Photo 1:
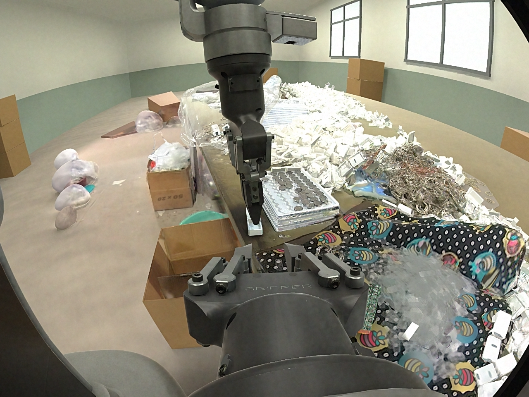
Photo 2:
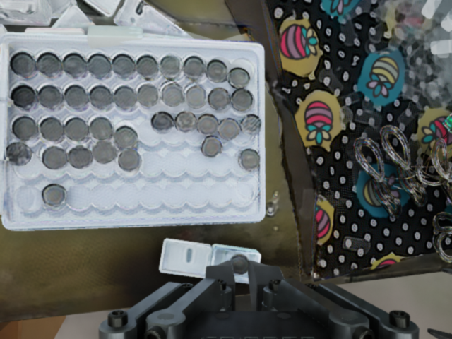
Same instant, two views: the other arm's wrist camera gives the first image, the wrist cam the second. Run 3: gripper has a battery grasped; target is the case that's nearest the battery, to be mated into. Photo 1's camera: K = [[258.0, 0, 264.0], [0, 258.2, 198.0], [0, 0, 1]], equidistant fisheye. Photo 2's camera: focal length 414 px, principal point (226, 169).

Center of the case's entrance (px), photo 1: (254, 223)
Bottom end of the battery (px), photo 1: (256, 222)
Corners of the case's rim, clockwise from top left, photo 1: (248, 218), (259, 218), (261, 229), (249, 229)
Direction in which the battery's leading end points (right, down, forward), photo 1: [0.11, 0.91, 0.39]
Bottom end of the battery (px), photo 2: (239, 263)
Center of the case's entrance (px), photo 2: (235, 265)
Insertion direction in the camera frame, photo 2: [-0.16, -0.02, 0.99]
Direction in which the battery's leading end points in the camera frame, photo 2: [-0.02, -0.09, 1.00]
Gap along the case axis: 3 mm
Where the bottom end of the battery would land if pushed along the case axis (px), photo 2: (238, 262)
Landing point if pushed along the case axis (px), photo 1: (256, 224)
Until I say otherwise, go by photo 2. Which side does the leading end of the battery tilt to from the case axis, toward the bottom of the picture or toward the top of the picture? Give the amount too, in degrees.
Hard to tell from this view: somewhere between 29° up and 4° down. A closer look or another angle would help.
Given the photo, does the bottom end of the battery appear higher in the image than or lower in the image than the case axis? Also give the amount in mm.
Higher, 2 mm
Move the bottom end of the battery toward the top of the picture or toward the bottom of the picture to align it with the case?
Down
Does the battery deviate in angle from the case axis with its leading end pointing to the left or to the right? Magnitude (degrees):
Hard to tell from this view: somewhere between 13° left and 20° right. I'd look again from closer, or from another side.
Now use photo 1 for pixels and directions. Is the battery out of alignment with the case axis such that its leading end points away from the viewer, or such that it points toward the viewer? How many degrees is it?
Unclear from this view: probably between 30° toward and 3° away. A closer look or another angle would help.
